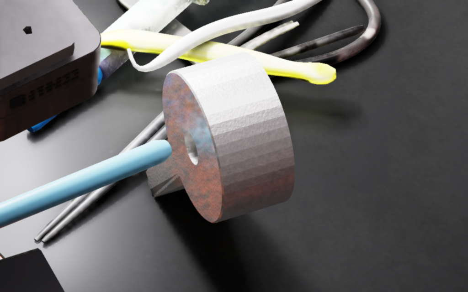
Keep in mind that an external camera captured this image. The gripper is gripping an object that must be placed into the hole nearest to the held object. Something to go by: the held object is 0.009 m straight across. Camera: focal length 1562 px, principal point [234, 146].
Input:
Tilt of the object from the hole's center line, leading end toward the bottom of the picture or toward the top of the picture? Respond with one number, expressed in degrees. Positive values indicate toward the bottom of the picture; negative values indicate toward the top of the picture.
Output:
-5
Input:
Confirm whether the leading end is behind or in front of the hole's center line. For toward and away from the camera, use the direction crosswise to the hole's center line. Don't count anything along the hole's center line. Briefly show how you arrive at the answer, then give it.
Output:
Leading end at [166, 148], hole at [191, 147]
Gap along the axis ≈ 7.3 mm
Pushed straight in, it lands at [184, 143]
Its miss has a component of 5.3 px away from the viewer
Scale that way ≈ 0.72 px/mm
Offset = 5.3 / 0.72 = 7.4 mm
Answer: behind
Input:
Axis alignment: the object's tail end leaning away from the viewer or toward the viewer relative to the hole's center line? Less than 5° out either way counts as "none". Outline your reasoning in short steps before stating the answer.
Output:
If it were straight, the object would be seen about 75° from end-on
It's seen about 59° from end-on
Its tail end leans 75 - 59 = 16° toward the viewer, so its leading end points away from the viewer
Answer: toward
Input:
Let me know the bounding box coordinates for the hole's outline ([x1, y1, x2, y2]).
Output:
[184, 130, 198, 165]
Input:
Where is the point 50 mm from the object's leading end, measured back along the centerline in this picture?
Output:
[56, 193]
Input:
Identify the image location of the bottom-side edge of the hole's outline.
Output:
[196, 164]
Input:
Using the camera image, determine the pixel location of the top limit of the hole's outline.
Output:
[186, 130]
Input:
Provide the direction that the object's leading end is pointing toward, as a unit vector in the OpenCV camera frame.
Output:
[0.77, -0.32, 0.55]
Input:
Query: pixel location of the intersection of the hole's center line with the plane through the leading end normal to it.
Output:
[173, 152]
